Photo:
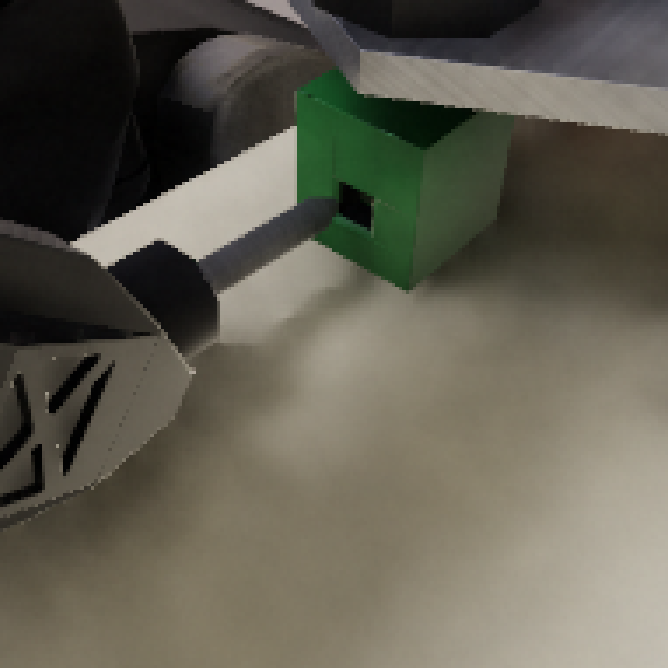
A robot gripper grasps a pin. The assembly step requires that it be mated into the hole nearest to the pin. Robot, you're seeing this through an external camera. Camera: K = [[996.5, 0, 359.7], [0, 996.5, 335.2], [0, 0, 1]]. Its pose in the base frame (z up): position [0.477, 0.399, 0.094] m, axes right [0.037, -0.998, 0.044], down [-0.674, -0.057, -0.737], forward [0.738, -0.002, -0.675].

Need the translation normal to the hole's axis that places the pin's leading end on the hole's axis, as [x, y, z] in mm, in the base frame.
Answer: [-0.3, -0.5, -2.5]
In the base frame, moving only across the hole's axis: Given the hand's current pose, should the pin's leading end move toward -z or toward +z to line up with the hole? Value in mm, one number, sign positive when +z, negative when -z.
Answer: -2.5
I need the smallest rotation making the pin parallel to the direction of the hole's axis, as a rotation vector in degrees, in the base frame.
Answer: [-2, -3, 0]
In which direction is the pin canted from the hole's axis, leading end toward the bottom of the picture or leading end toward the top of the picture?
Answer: Down
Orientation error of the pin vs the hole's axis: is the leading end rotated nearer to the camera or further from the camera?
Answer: Further
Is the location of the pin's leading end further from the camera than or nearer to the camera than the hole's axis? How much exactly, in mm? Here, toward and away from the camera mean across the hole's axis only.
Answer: Nearer, 1.5 mm
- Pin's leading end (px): (335, 203)
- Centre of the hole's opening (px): (353, 208)
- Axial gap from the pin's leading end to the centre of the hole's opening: 3.4 mm
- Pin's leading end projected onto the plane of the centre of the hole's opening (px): (350, 192)
